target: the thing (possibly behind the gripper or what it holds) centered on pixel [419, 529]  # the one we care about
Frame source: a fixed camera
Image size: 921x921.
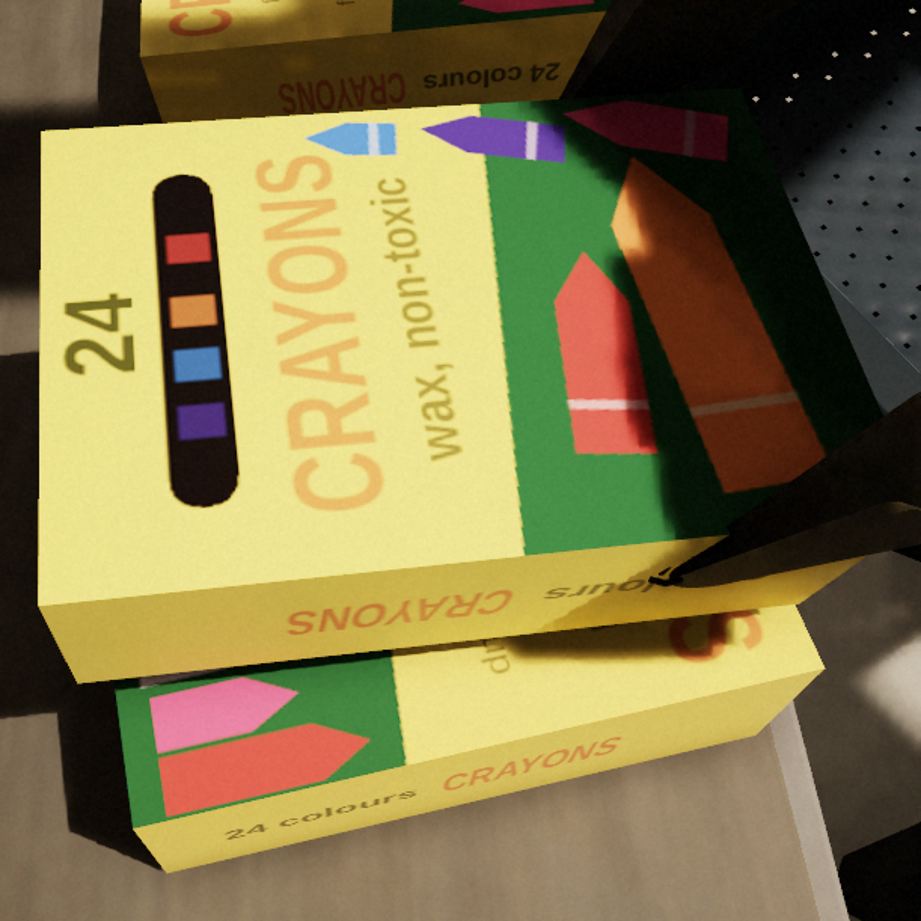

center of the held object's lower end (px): (409, 424)
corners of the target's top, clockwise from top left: (79, 410), (650, 289), (827, 671), (128, 832)
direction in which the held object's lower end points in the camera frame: [-0.03, 0.43, 0.90]
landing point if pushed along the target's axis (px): (409, 462)
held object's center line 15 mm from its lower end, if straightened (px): (410, 359)
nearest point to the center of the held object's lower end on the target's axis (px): (420, 495)
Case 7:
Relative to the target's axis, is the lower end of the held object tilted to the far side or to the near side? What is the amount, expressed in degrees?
0°
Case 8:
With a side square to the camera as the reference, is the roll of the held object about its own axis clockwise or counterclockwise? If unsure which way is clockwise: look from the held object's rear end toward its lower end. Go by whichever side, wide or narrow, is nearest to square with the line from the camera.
counterclockwise
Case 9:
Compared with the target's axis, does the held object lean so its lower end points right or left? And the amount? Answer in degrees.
left, 5°
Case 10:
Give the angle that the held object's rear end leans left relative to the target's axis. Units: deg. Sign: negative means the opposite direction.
-5
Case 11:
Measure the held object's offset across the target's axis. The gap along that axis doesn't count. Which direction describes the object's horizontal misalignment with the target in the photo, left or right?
Left
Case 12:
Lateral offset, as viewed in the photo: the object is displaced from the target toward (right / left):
Left
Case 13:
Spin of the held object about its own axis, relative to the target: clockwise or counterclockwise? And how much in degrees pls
clockwise, 5°
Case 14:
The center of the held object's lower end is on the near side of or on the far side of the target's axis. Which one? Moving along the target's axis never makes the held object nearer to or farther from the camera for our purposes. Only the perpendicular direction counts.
far side
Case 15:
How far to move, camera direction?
12 mm toward the camera.
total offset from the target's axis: 12 mm
